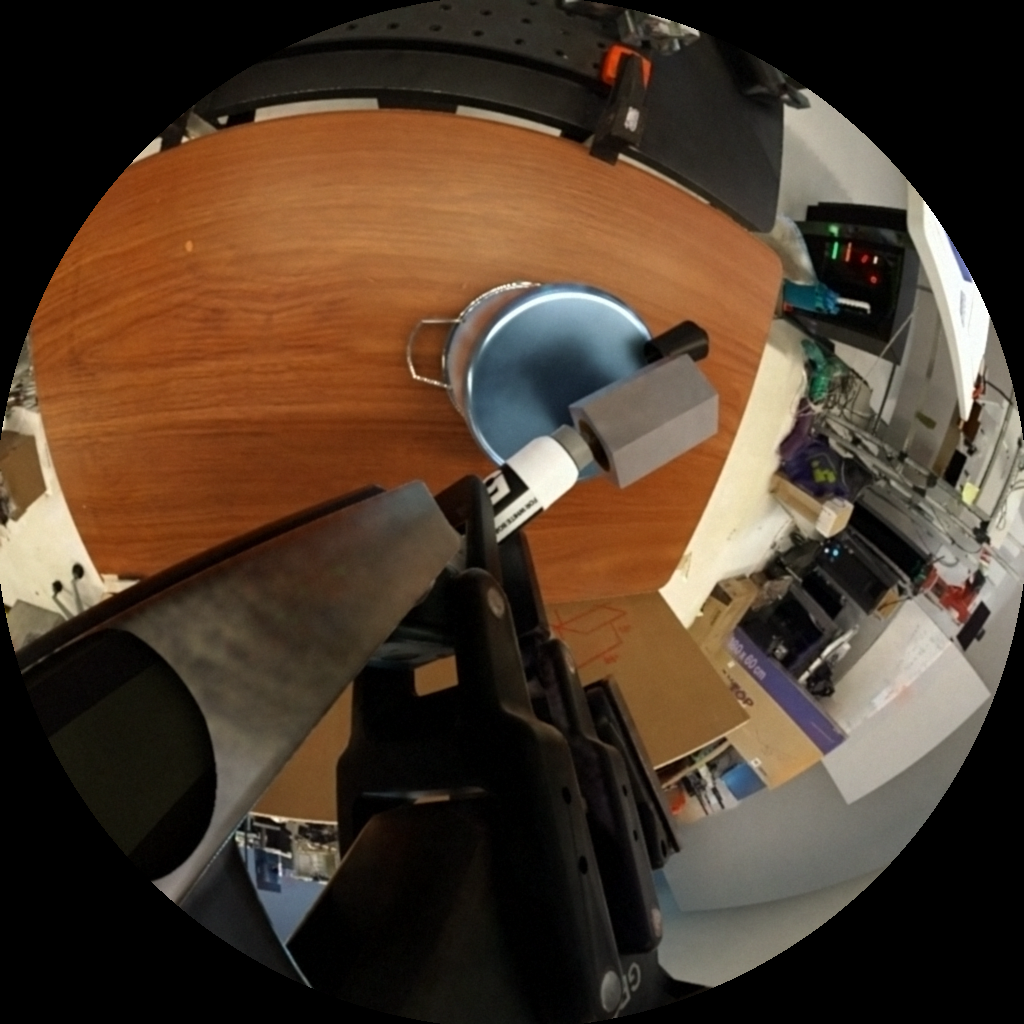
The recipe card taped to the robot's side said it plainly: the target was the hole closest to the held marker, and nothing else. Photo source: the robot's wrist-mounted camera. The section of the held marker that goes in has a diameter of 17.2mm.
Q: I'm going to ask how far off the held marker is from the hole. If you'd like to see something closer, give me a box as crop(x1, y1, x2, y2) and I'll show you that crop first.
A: crop(440, 370, 680, 610)
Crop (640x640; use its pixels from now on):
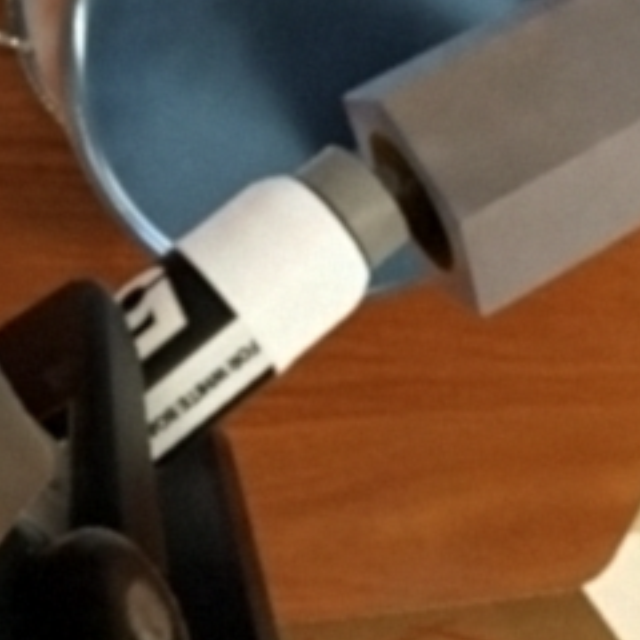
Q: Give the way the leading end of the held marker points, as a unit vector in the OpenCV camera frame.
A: [0.77, -0.63, 0.02]
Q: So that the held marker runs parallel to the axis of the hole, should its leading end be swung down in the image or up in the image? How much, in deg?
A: 10 deg down
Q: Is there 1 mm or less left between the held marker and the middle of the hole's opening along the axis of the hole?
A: yes
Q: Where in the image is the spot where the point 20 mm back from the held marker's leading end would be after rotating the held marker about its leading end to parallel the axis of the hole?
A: (231, 262)
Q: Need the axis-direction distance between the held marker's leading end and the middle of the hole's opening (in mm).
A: 1.0
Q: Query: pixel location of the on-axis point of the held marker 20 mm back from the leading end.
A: (250, 289)
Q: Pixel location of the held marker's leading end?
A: (394, 172)
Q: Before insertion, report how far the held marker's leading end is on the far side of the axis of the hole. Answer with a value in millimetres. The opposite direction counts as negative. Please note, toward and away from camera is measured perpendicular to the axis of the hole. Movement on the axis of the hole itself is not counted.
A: -4.2
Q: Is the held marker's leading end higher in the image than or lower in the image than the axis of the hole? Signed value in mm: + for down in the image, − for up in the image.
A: -3.7
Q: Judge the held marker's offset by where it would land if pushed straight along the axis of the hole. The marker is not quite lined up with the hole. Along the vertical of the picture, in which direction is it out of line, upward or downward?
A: Upward
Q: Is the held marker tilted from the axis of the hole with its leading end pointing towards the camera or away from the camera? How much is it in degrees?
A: 5 deg away
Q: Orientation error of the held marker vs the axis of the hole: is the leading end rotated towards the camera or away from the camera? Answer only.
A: away
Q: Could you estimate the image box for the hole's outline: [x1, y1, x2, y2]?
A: [369, 131, 454, 273]
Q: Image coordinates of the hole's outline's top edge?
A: (371, 132)
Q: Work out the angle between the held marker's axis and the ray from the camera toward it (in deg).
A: 72
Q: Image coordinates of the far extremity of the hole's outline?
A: (395, 209)
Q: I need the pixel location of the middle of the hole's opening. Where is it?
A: (410, 202)
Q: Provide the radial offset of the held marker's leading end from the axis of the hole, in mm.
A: 5.6
